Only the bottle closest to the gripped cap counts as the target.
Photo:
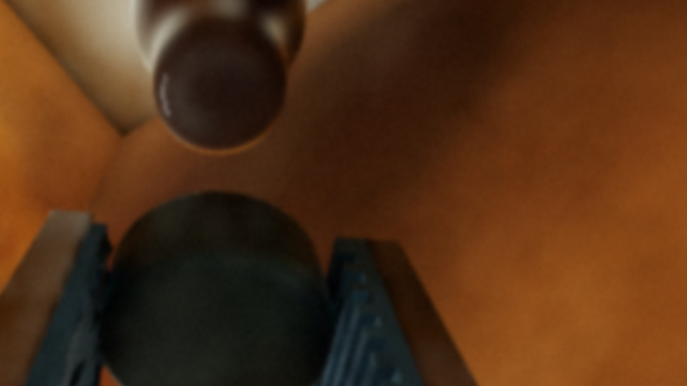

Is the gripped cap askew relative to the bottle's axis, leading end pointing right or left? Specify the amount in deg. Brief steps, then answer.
Leading end at [215, 277]
10 mm back along its center line: [216, 323]
If it were straight, that would be at [215, 325]
The difference has a component of 1.2 px right
At about 7.24 px/mm, that's 1.2 / 7.24 = 0.2 mm
Its tail end leans asin(0.2 / 10) = 1° that way, so its leading end points left
So: 1° left

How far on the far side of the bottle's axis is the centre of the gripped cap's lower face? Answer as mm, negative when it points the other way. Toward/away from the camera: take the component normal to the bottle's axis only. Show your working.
Leading end at [215, 277], bottle at [218, 101]
Gap along the axis ≈ 33.9 mm
Pushed straight on, it lands at [217, 165]
Its miss has a component of 64.7 px to the far side
Scale that way ≈ 4.64 px/mm
Offset = 64.7 / 4.64 = 13.9 mm
So: 13.9

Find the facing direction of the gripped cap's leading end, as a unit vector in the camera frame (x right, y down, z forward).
[0.01, -0.57, 0.82]
